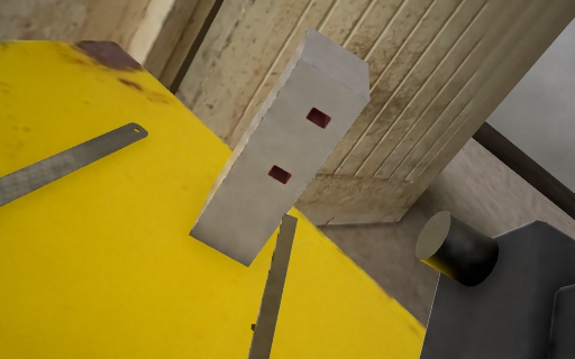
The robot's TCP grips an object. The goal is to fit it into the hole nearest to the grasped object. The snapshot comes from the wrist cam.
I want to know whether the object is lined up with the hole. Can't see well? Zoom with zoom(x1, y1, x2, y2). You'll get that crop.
zoom(190, 150, 340, 300)
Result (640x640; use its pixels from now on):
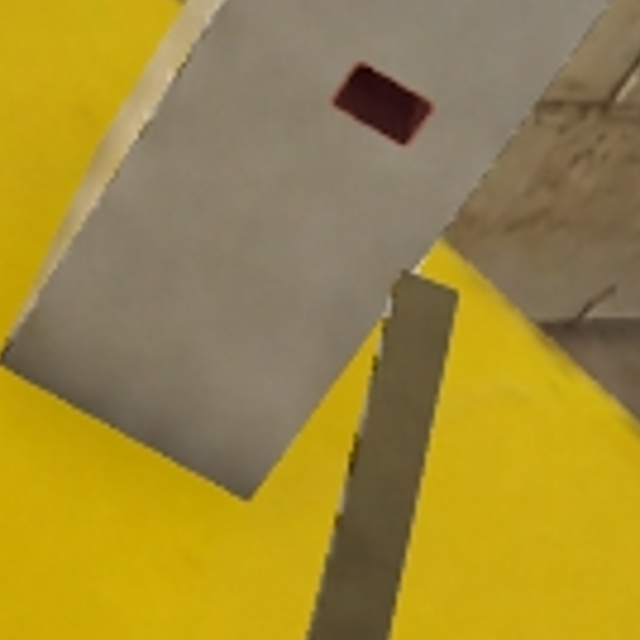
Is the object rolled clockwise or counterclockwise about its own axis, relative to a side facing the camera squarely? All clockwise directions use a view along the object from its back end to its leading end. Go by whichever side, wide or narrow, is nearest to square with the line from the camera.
clockwise
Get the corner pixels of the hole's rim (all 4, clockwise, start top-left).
[359, 61], [433, 105], [404, 146], [331, 103]
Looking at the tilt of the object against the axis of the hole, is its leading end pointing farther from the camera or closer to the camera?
closer
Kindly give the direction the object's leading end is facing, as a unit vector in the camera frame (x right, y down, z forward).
[0.14, -0.54, 0.83]
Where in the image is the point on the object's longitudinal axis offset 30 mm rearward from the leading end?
[378, 501]
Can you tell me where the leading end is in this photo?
[426, 289]
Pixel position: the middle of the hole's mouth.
[382, 104]
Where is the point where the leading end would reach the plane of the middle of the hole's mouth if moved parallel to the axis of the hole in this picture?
[461, 116]
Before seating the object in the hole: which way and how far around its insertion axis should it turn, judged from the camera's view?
clockwise 9°
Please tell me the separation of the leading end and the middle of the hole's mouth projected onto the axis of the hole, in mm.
34.8 mm
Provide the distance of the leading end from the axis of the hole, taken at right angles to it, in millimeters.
8.6 mm
